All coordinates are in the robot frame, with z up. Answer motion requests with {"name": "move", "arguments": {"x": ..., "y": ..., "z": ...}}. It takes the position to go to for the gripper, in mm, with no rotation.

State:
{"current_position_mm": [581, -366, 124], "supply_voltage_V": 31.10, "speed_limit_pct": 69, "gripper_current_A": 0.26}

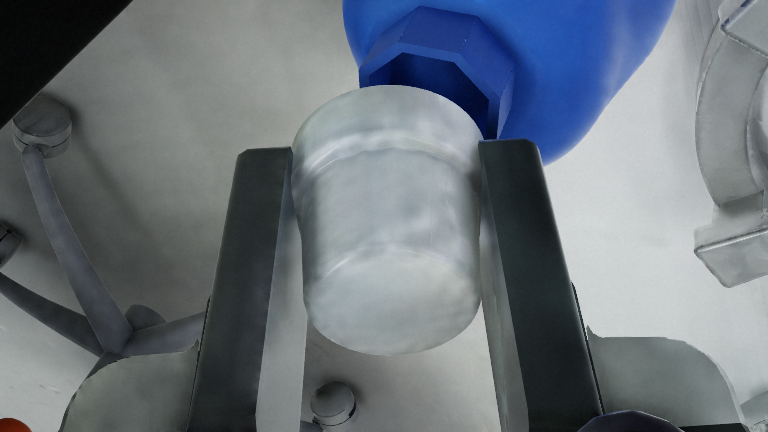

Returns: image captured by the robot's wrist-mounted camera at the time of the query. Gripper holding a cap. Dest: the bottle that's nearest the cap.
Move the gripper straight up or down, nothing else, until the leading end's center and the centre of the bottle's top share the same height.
{"name": "move", "arguments": {"x": 581, "y": -366, "z": 118}}
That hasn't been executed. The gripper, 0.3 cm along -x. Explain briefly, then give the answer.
Now at [581, -366, 124]
Move by [-3, 0, 0]
x: 581 - 3 = 578
y: -366 + 0 = -366
z: 124 + 0 = 124
Final answer: {"name": "move", "arguments": {"x": 578, "y": -366, "z": 124}}
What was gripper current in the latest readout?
0.26 A
